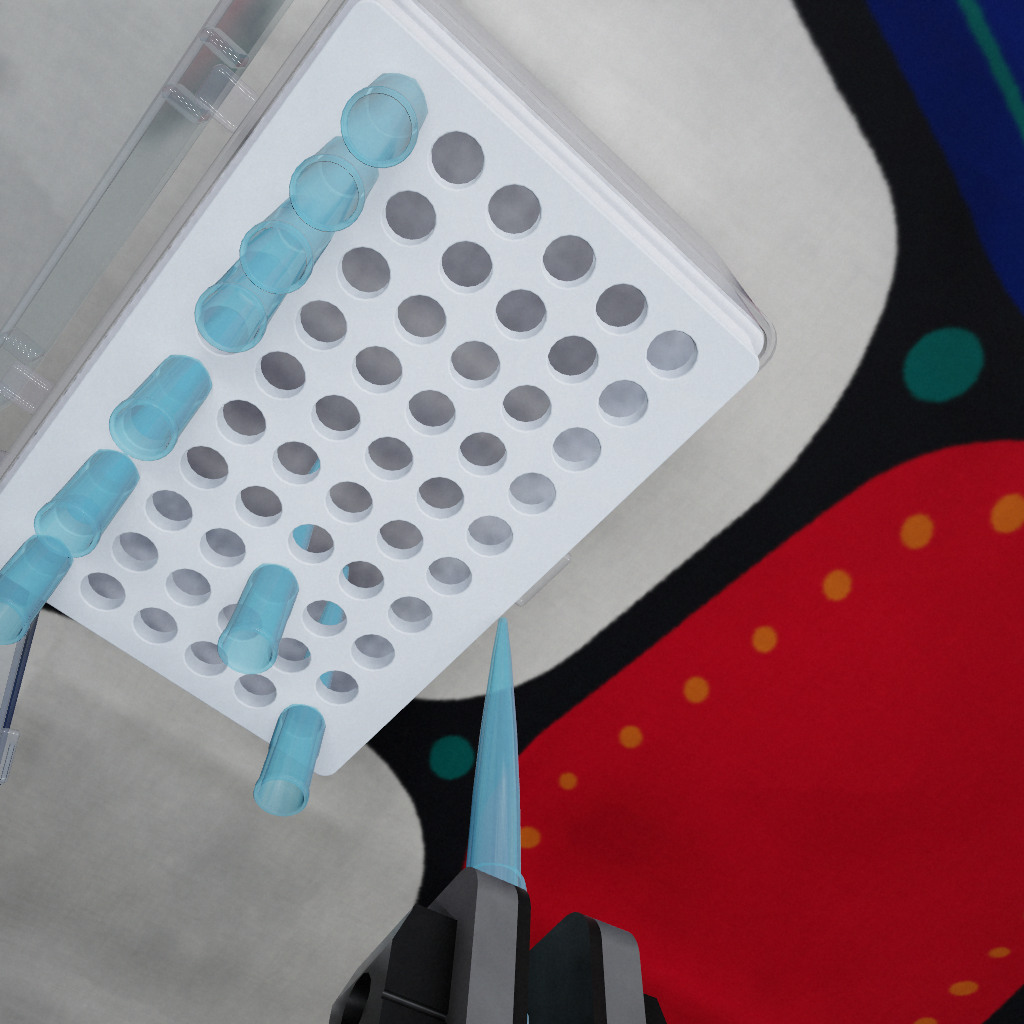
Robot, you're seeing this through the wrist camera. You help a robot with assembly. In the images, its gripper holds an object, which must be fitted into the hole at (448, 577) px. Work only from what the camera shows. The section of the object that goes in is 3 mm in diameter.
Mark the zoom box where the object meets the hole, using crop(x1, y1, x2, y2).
crop(390, 480, 650, 740)
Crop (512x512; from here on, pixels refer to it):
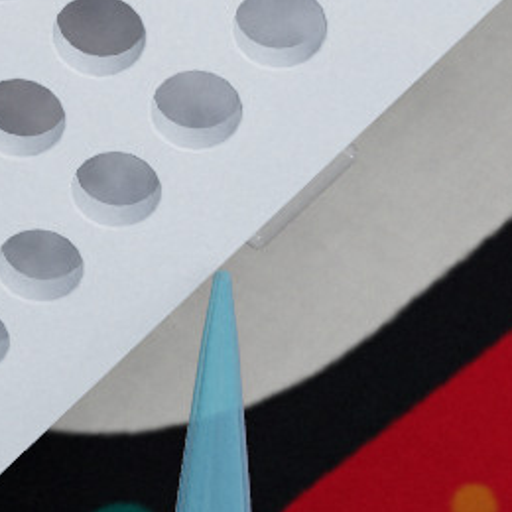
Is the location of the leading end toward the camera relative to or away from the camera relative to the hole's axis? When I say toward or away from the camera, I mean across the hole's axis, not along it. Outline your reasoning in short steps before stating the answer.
Leading end at [222, 276], hole at [115, 191]
Gap along the axis ≈ 3.5 mm
Pushed straight in, it lands at [223, 254]
Its miss has a component of 54.1 px away from the camera
Scale that way ≈ 9.75 px/mm
Offset = 54.1 / 9.75 = 5.5 mm
Answer: Away
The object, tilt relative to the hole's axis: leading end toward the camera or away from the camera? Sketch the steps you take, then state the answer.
If it were straight, the object would be seen about 34° from end-on
It's seen about 40° from end-on
Its rear end leans 40 - 34 = 6° away from the camera, so its leading end points toward the camera
Answer: Toward
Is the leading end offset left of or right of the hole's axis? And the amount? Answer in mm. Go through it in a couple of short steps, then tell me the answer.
Leading end at [222, 276], hole at [115, 191]
Gap along the axis ≈ 3.5 mm
Pushed straight in, it lands at [223, 254]
Its miss has a component of 112.5 px right
Scale that way ≈ 11.55 px/mm
Offset = 112.5 / 11.55 = 9.7 mm
Answer: Right, 9.7 mm
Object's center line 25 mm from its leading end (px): [213, 489]
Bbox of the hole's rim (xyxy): [72, 153, 159, 228]
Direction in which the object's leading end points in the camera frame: [0.02, -0.55, 0.83]
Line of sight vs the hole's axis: 32°
